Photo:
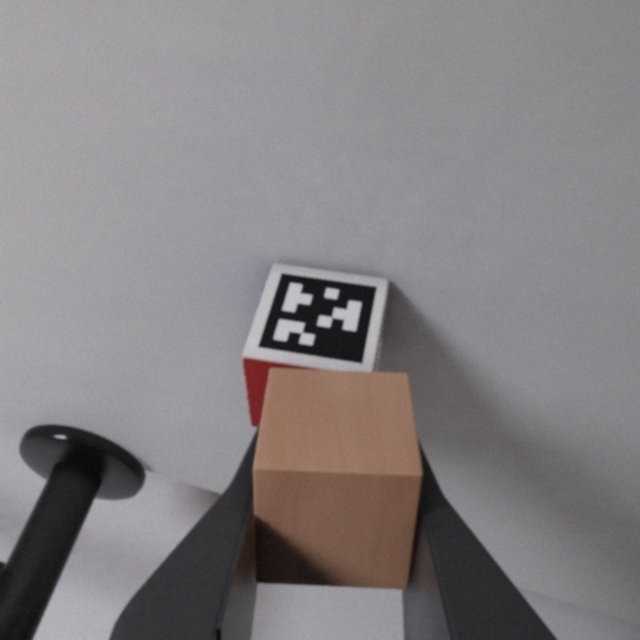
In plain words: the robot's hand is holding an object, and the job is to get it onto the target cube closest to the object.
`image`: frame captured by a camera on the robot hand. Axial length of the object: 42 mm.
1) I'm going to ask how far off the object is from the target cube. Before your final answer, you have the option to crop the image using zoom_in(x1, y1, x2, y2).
zoom_in(100, 250, 470, 620)
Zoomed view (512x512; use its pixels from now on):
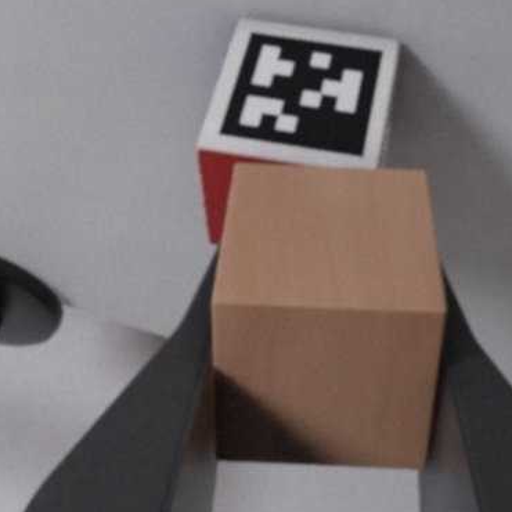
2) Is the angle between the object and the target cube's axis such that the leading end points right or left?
Left
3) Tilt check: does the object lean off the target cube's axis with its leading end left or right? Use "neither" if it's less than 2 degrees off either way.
Left
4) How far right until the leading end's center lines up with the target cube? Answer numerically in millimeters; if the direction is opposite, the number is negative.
-10.4
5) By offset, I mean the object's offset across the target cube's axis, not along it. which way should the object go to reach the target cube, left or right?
left
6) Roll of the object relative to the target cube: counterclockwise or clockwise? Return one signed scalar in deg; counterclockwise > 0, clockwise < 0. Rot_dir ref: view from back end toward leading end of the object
1
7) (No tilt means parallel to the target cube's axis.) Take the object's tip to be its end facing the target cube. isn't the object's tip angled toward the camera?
no
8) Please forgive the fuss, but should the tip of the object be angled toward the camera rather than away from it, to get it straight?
Yes
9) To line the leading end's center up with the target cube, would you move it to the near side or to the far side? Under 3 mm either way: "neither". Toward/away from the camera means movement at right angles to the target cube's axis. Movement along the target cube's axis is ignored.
Far side
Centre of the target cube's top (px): (285, 213)
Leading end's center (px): (326, 241)
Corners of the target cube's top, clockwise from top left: (193, 146), (376, 175), (366, 272), (206, 245)
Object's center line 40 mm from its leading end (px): (324, 382)
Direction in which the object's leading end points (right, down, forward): [0.03, -0.49, 0.87]
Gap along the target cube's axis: 13.3 mm
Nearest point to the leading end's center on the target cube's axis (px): (273, 262)
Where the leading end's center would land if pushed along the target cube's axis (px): (337, 190)
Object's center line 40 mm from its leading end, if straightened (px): (289, 422)
